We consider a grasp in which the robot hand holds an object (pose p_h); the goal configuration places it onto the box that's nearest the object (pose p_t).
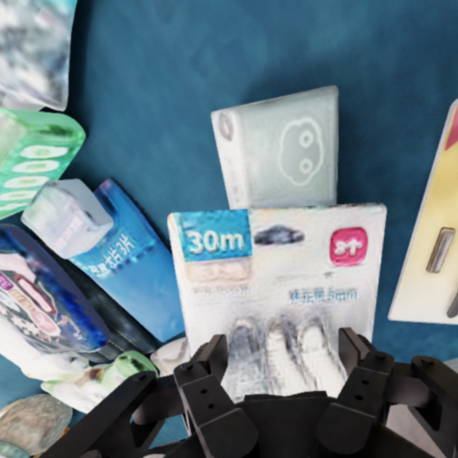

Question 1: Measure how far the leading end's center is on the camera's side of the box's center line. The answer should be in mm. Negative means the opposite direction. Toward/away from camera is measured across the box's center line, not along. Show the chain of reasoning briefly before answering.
Leading end at (283, 343), box at (289, 304)
Gap along the axis ≈ 49.5 mm
Pushed straight on, it lands at (289, 304)
Its miss has a component of 0.3 px away from the camera
Scale that way ≈ 0.95 px/mm
Offset = 0.3 / 0.95 = 0.3 mm
So: -0.3
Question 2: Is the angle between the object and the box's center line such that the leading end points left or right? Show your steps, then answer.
Leading end at (283, 343)
20 mm back along its center line: (284, 357)
If it were straight, that would be at (280, 365)
The difference has a component of 3.3 px right
At about 1.63 px/mm, that's 3.3 / 1.63 = 2.0 mm
Its rear end leans asin(2.0 / 20) = 6° that way, so its leading end points left
So: left
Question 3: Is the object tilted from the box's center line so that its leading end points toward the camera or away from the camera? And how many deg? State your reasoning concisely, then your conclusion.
If it were straight, the object would be seen about 43° from end-on
It's seen about 25° from end-on
Its rear end leans 43 - 25 = 18° toward the camera, so its leading end points away from the camera
So: away, 18°
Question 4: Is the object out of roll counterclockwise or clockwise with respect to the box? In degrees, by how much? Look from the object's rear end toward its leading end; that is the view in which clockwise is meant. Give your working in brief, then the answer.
Across its leading end, its midline runs from (189, 348) to (376, 338)
Matched to the box, that would run from (190, 352) to (376, 334)
So it's rolled about 2° clockwise
So: clockwise, 2°
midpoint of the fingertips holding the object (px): (283, 343)
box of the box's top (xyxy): [204, 84, 340, 403]
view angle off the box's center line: 33°
